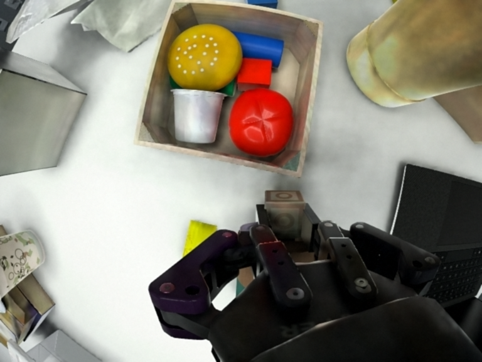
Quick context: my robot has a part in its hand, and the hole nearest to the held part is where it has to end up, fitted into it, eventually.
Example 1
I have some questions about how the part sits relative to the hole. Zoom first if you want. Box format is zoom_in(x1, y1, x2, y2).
zoom_in(240, 160, 340, 260)
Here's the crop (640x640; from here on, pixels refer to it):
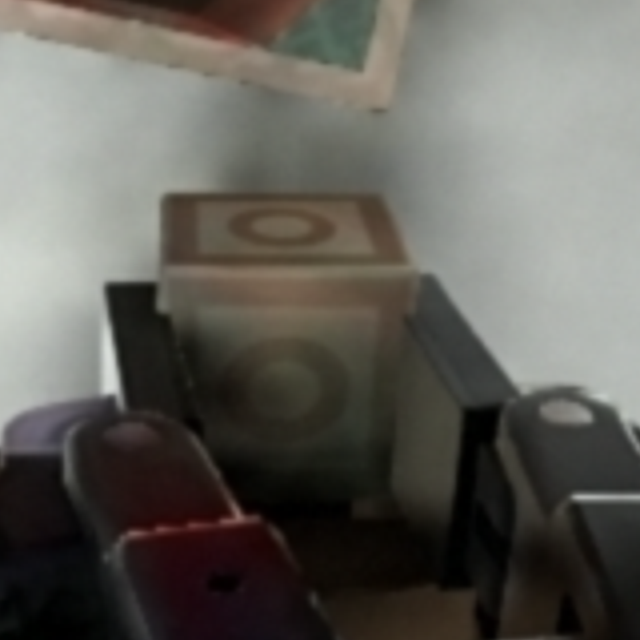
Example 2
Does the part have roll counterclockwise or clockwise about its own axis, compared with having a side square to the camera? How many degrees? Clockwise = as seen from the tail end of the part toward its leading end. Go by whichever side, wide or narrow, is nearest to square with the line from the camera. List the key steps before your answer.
Across its leading end, its midline runs from x=156, y=446 to x=385, y=447
Square to the camera, that would run from x=157, y=442 to x=386, y=451
So it's rolled about 4° counterclockwise
Answer: counterclockwise, 4°
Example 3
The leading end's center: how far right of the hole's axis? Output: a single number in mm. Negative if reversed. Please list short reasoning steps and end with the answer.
Leading end at x=272, y=447, hole at x=265, y=470
Gap along the axis ≈ 3.2 mm
Pushed straight in, it lands at x=270, y=471
Its miss has a component of 4.3 px right
Scale that way ≈ 7.88 px/mm
Offset = 4.3 / 7.88 = 0.5 mm
Answer: +0.5
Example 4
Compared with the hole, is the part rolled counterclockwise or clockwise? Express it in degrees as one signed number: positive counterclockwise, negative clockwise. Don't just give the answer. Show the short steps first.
Across its leading end, its midline runs from x=156, y=446 to x=385, y=447
Matched to the hole, that would run from x=156, y=449 to x=384, y=443
So it's rolled about 4° clockwise
Answer: -4
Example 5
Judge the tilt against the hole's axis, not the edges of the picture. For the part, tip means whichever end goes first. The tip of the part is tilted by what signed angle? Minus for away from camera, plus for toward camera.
-7°
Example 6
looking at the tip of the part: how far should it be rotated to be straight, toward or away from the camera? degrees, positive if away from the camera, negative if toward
-7°
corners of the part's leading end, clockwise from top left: x=159, y=397, x=372, y=398, x=401, y=503, x=154, y=502
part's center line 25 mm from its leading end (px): x=280, y=259
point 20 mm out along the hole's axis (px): x=277, y=317
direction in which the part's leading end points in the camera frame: [0.02, 0.97, 0.25]
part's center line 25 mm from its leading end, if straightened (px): x=286, y=252
